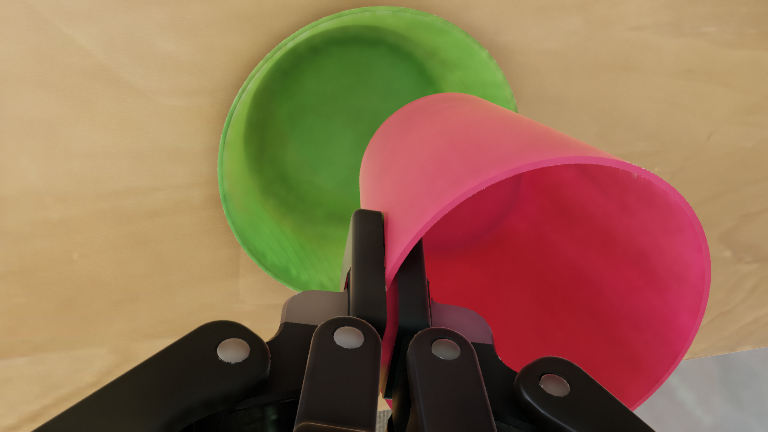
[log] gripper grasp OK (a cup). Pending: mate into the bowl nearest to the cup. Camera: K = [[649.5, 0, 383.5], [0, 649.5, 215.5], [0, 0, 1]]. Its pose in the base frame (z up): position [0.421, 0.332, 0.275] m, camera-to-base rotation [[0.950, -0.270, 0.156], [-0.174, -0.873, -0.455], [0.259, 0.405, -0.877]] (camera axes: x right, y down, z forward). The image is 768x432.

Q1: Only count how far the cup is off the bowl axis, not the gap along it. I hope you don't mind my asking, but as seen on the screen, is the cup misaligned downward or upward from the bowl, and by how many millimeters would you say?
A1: Upward, 10 mm
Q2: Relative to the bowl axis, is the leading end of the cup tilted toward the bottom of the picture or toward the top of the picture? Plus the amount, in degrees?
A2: up, 1°
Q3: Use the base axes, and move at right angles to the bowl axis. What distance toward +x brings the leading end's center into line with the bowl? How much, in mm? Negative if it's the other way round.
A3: -14
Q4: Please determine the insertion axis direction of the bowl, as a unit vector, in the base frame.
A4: [0.00, 0.00, -1.00]
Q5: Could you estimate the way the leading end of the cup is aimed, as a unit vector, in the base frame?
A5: [0.08, 0.00, -1.00]
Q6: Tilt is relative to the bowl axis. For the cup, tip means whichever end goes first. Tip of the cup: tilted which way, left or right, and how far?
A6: 4° to the right
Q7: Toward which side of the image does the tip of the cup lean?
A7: Right
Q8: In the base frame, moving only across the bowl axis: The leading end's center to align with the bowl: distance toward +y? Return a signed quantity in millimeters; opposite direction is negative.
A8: -7
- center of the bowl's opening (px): (377,169)
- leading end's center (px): (443,175)
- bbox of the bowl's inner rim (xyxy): [222, 12, 518, 300]
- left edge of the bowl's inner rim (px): (221,183)
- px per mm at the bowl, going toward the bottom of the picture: 2.4
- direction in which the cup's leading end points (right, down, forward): [-0.18, -0.43, 0.89]
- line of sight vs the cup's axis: 27°
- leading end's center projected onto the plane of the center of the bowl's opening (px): (410,141)
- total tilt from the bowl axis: 4°
